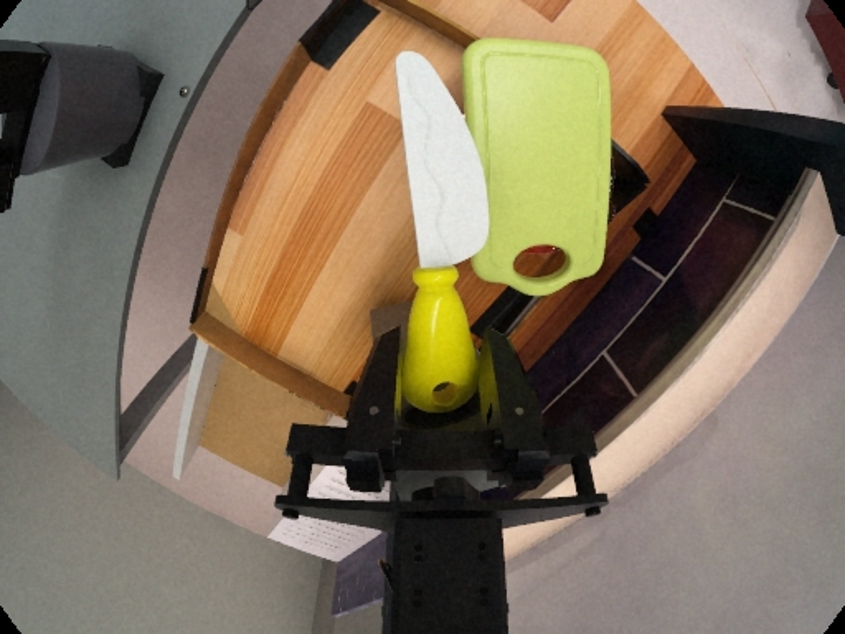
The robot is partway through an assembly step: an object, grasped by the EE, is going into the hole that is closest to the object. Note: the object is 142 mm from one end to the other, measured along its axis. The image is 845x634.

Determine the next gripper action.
Tilt the object's back end 6° left and 11° toward the camera, pivoting on its leading end. Shift the object 2 mm away from the camera. Then guide it straight in.
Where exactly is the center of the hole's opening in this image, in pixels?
(441, 409)
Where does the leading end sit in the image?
(441, 409)
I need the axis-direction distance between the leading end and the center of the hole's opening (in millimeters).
2 mm
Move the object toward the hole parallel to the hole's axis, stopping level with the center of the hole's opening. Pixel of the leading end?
(442, 412)
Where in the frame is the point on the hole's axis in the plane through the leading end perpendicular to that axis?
(441, 407)
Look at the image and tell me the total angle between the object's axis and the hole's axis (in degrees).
13°
